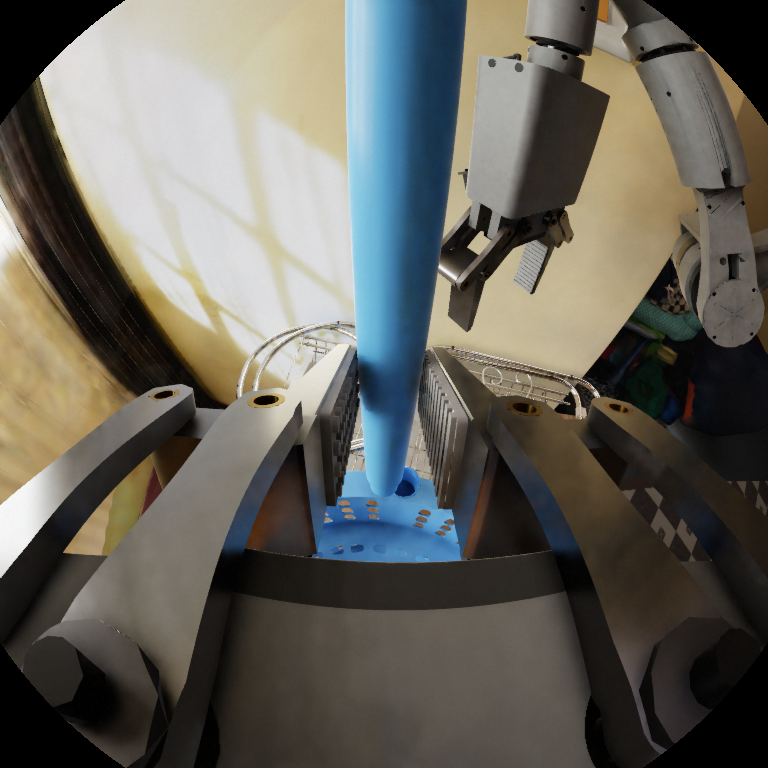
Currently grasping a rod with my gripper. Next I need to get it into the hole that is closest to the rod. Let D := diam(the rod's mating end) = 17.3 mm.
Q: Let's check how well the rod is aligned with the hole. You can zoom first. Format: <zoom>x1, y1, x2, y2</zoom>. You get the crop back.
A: <zoom>330, 420, 440, 530</zoom>
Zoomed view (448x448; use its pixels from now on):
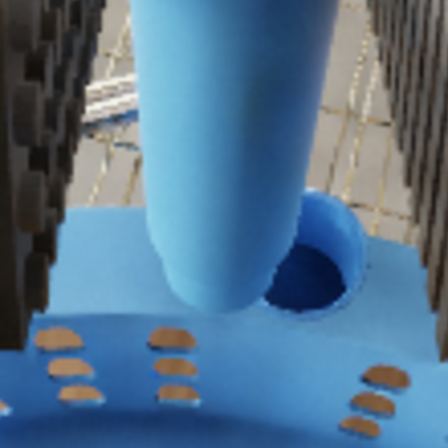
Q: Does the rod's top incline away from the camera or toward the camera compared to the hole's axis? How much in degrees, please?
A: Away, 5.1°
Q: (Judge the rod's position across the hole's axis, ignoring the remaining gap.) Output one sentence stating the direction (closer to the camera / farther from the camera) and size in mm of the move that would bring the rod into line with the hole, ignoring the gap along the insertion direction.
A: Move it 4.7 mm farther from the camera.
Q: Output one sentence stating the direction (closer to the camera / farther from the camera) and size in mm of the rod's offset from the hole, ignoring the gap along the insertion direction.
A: The rod is 4.7 mm closer to the camera.
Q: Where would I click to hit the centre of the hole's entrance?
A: (300,253)
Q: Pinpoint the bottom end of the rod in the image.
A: (220,262)
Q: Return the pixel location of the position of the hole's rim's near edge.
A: (295,312)
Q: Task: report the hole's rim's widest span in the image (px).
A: 121 px
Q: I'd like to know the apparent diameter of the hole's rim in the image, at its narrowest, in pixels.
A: 115 px
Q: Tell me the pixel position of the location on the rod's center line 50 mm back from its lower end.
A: (228,117)
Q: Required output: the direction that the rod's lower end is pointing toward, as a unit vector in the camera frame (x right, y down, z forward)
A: [-0.02, 0.62, 0.78]
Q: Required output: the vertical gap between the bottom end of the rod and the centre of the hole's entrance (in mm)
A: 7.3 mm
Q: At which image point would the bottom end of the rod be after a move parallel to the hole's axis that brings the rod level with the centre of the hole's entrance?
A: (220,274)
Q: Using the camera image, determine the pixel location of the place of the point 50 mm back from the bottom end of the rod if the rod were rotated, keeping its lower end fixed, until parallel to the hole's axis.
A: (218,150)
